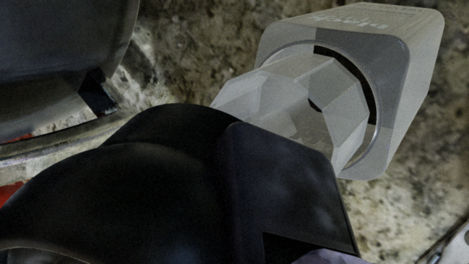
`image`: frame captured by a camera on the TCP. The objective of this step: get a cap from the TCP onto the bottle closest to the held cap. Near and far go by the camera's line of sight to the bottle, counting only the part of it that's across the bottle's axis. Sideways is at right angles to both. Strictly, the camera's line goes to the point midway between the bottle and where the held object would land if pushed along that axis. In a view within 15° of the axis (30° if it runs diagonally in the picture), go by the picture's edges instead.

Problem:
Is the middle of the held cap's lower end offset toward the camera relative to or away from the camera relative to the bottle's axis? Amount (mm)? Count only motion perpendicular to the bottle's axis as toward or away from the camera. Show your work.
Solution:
Leading end at (203, 195), bottle at (266, 142)
Gap along the axis ≈ 29.8 mm
Pushed straight on, it lands at (263, 149)
Its miss has a component of 6.8 px away from the camera
Scale that way ≈ 2.9 px/mm
Offset = 6.8 / 2.9 = 2.3 mm
So: Away, 2.3 mm
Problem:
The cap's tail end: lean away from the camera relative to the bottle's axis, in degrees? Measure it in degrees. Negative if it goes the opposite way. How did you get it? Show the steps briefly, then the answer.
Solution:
Leading end at (203, 195)
10 mm back along its center line: (184, 225)
If it were straight, that would be at (175, 217)
The difference has a component of 0.6 px toward the camera
At about 3.17 px/mm, that's 0.6 / 3.17 = 0.2 mm
Its tail end leans asin(0.2 / 10) = 1° that way, so its leading end points away from the camera
So: -1
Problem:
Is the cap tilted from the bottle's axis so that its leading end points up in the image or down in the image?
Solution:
Up
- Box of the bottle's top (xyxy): [207, 71, 337, 208]
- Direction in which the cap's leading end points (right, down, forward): [0.34, -0.49, 0.80]
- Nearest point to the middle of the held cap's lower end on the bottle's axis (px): (206, 187)
